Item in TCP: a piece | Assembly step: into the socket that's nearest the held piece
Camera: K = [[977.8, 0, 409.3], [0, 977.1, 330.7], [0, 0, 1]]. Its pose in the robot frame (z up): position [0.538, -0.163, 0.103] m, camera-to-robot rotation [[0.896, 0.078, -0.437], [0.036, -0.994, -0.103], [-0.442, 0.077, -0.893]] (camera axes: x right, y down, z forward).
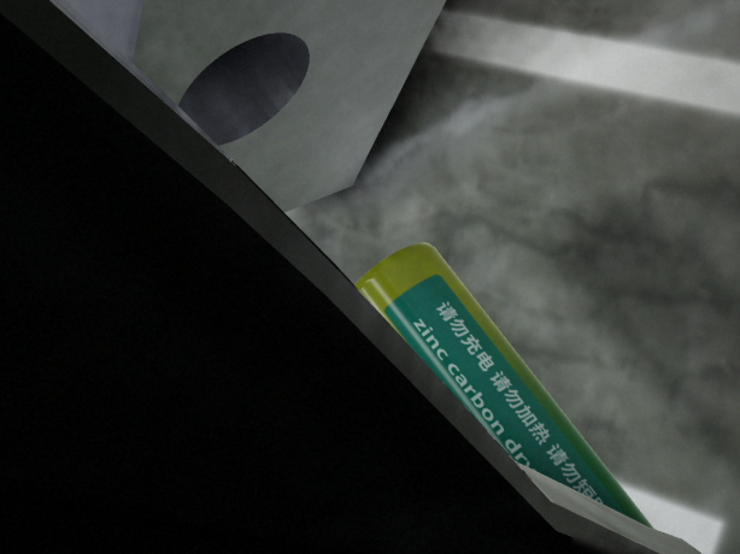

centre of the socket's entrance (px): (243, 92)
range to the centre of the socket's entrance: 8.8 cm
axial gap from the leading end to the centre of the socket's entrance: 18.5 mm
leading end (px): (385, 276)
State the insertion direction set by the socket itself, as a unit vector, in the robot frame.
[-0.68, 0.73, 0.00]
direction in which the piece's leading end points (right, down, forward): [-0.58, -0.77, 0.25]
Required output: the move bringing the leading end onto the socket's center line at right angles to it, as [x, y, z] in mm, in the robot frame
[2.1, 1.9, 7.5]
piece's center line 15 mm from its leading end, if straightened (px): (484, 409)
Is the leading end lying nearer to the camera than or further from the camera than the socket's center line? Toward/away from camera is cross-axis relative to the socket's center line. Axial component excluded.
further
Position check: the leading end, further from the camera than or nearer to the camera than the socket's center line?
further
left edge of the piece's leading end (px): (340, 310)
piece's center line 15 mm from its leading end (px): (485, 408)
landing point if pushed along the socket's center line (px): (272, 125)
